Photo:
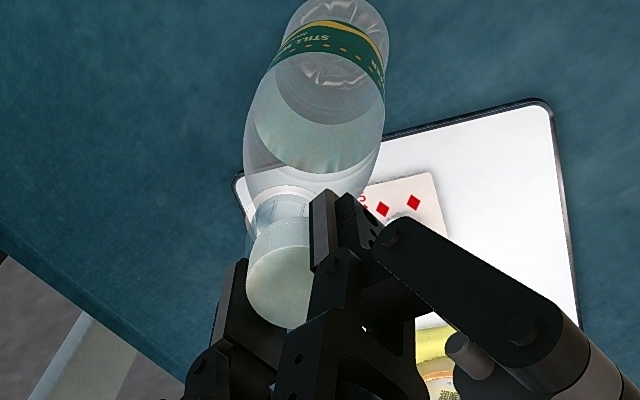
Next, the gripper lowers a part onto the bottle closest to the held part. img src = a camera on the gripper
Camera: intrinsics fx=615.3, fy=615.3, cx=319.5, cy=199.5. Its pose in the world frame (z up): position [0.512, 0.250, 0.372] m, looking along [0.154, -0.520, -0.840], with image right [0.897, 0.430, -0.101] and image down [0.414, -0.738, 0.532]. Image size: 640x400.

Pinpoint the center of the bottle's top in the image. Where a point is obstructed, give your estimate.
[282, 254]
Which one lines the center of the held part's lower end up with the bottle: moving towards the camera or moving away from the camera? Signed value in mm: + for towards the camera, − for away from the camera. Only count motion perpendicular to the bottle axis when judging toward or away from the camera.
-4
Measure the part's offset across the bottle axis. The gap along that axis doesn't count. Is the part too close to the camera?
Yes.
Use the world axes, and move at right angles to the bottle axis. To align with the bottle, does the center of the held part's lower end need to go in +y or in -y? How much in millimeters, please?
-y, 5 mm
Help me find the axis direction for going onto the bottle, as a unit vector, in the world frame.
[0.00, 0.00, -1.00]
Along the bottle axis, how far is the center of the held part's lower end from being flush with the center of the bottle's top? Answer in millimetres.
4 mm
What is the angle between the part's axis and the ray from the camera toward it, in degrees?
36°
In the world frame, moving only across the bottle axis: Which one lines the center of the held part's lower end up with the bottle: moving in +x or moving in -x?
-x
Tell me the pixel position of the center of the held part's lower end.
[300, 257]
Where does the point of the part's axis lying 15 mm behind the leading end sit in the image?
[299, 287]
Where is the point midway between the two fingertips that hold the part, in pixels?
[298, 258]
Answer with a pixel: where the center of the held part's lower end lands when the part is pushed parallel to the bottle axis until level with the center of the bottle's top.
[302, 248]
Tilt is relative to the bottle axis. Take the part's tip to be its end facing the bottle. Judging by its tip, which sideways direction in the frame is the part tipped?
Left
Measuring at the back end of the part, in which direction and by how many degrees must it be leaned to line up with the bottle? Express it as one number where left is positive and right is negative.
+6°
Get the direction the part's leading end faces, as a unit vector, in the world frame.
[-0.08, -0.08, -0.99]
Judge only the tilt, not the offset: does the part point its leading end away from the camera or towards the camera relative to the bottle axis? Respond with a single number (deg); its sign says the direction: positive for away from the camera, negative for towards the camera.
+3
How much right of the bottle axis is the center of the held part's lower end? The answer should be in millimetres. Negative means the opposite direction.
+6
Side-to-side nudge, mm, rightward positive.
-6 mm
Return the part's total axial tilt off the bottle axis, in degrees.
6°
